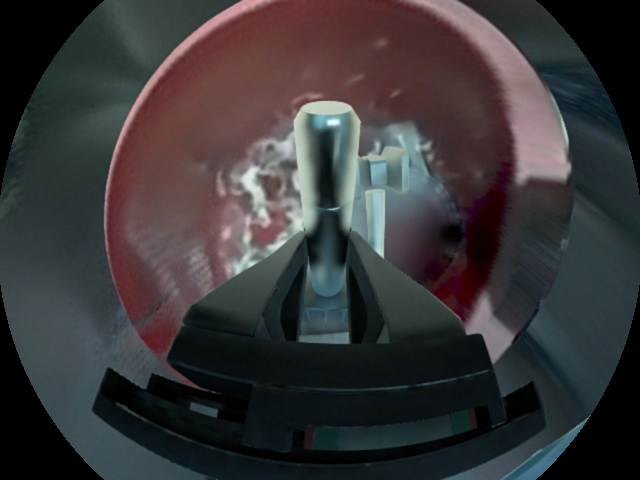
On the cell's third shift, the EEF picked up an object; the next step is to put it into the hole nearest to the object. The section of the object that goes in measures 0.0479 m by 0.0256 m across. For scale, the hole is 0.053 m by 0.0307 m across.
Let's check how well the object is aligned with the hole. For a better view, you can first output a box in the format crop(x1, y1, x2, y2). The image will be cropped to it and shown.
crop(190, 80, 500, 390)
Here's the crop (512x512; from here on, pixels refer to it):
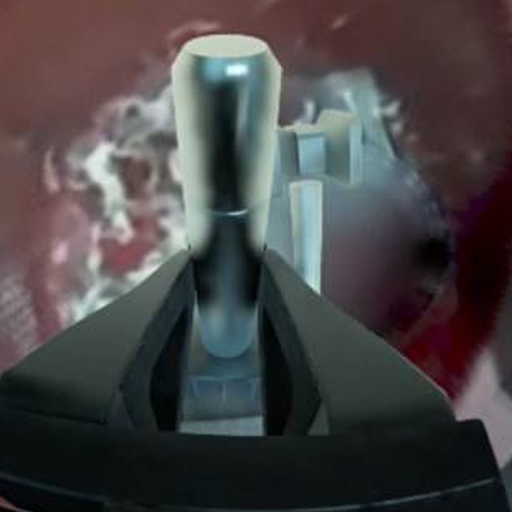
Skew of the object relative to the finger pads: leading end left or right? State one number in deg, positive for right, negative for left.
0
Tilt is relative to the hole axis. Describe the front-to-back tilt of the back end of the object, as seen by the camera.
Leaning away from the camera
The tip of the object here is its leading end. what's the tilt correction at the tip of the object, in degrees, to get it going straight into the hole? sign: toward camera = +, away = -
-3°
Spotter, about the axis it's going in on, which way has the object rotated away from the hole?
Clockwise
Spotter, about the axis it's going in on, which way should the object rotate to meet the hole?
Counterclockwise
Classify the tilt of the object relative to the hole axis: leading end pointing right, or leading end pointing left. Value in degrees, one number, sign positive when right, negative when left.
1
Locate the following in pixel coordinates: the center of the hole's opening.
(232, 389)
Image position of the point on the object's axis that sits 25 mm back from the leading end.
(226, 350)
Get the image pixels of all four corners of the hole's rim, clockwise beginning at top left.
(178, 364), (279, 357), (288, 413), (180, 422)
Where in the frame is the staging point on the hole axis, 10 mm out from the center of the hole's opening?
(233, 383)
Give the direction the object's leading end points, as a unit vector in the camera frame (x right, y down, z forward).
[0.02, 0.63, 0.78]
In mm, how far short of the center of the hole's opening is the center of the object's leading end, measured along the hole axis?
Unclear from this far: about 12 to 32 mm. A closer look would help.
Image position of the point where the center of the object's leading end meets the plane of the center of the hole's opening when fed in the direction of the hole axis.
(225, 388)
